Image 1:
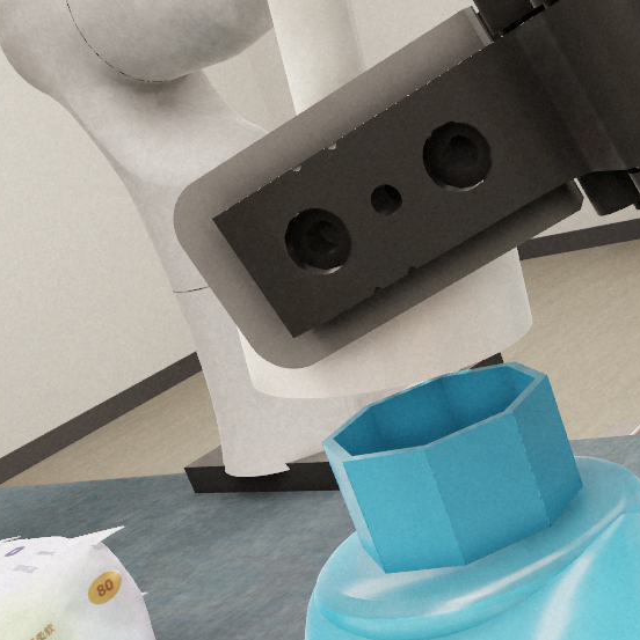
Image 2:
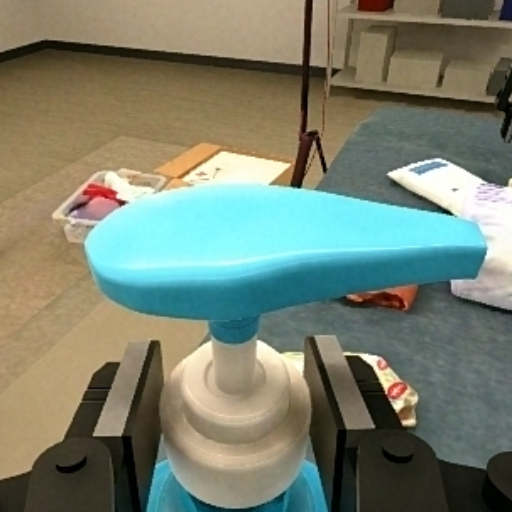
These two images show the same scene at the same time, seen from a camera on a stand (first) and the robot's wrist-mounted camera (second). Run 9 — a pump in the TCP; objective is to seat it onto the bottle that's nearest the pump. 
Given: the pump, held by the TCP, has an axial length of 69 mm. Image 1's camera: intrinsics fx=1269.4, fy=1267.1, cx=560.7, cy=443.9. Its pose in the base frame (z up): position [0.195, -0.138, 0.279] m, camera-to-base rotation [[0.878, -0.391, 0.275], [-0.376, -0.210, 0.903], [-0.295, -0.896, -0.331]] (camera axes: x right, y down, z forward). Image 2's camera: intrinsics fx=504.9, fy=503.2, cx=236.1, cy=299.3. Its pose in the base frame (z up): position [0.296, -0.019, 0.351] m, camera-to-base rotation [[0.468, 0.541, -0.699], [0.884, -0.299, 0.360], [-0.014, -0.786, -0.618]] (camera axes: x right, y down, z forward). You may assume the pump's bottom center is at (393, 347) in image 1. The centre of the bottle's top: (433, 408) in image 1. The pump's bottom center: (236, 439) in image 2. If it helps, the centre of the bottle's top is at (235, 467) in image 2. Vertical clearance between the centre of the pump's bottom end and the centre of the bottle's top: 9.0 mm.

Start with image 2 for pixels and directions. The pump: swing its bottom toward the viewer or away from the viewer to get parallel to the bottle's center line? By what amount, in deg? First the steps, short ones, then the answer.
Bottom at (236, 439)
50 mm back along its center line: (233, 300)
If it were straight, that would be at (232, 280)
The difference has a component of 18.5 px toward the viewer
At about 3.18 px/mm, that's 18.5 / 3.18 = 5.8 mm
Its top leans asin(5.8 / 50) = 7° that way, so its bottom points away from the viewer
Answer: Toward, 7 deg
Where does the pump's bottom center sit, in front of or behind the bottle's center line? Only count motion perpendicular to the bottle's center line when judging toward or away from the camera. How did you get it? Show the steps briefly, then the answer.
Image 2: bottom at (236, 439), bottle at (235, 467)
Image 1: bottom at (393, 347), bottle at (433, 408)
Let g be the gap along the axis, d the offset away from image 2's camera, and s the offset to the right in image 2
s ≈ 0.3 mm
In image 2 it looks 6.8 mm out along the axis: 0.55 g + 0.83 d = 6.8
In image 1 it looks 8.8 mm out along the axis: 0.96 g + 0.07 d + 0.27 s = 8.8
Solving: g = 8.9 mm, d = 2.3 mm
Answer: Behind
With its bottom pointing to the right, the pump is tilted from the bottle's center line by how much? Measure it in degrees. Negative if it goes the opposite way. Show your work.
Bottom at (236, 439)
50 mm back along its center line: (233, 300)
If it were straight, that would be at (232, 280)
The difference has a component of 0.2 px to the right
At about 5.3 px/mm, that's 0.2 / 5.3 = 0.0 mm
Its top leans asin(0.0 / 50) = 0° that way
Answer: 0
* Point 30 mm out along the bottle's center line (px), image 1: (350, 180)
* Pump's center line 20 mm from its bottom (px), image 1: (355, 189)
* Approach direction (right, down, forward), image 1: [0.30, 0.90, 0.33]
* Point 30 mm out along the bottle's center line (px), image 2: (233, 390)
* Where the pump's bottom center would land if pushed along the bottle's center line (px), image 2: (236, 459)
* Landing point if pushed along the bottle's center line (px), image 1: (417, 412)
